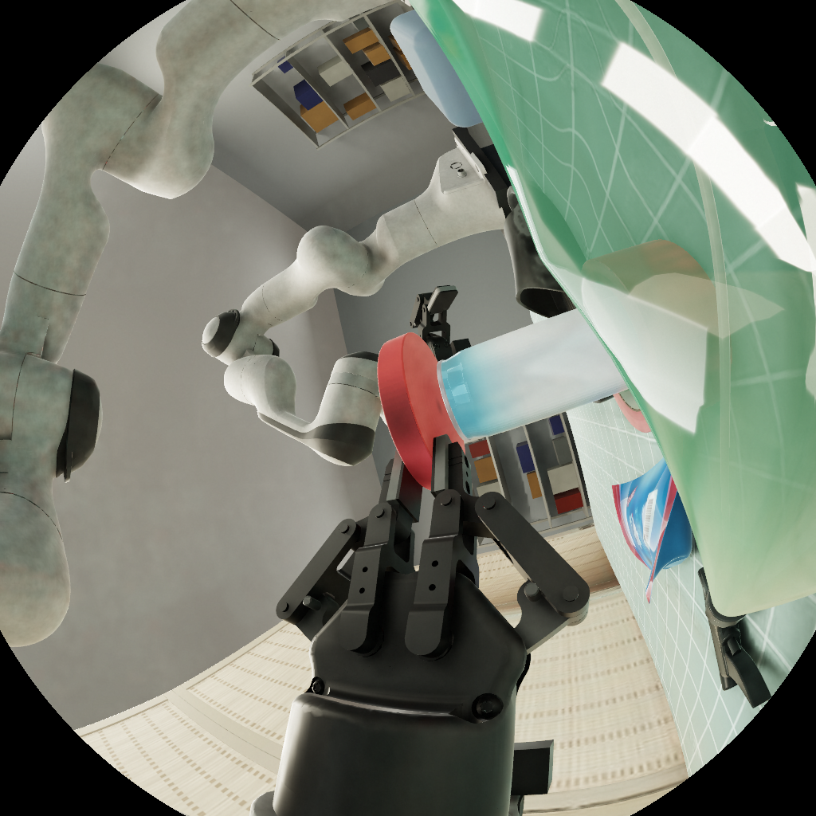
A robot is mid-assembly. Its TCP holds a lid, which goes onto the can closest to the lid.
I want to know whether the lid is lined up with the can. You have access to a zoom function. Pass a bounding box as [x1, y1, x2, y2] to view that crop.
[270, 310, 520, 560]
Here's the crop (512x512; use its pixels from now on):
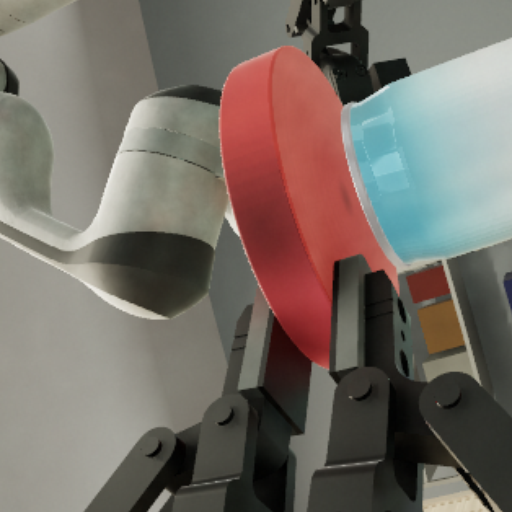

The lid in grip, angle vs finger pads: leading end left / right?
right

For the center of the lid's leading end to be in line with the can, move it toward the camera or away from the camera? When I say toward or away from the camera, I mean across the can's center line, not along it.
toward

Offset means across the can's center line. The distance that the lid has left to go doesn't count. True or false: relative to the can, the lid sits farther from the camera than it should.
True

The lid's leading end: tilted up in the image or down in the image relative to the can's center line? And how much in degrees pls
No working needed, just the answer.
down, 1 deg
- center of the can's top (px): (376, 185)
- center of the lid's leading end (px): (346, 198)
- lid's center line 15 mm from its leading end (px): (300, 213)
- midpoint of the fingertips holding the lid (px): (323, 309)
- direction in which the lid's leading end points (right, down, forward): [0.89, -0.30, -0.34]
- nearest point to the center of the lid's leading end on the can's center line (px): (341, 197)
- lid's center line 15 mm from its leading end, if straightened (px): (301, 213)
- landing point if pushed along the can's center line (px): (380, 186)
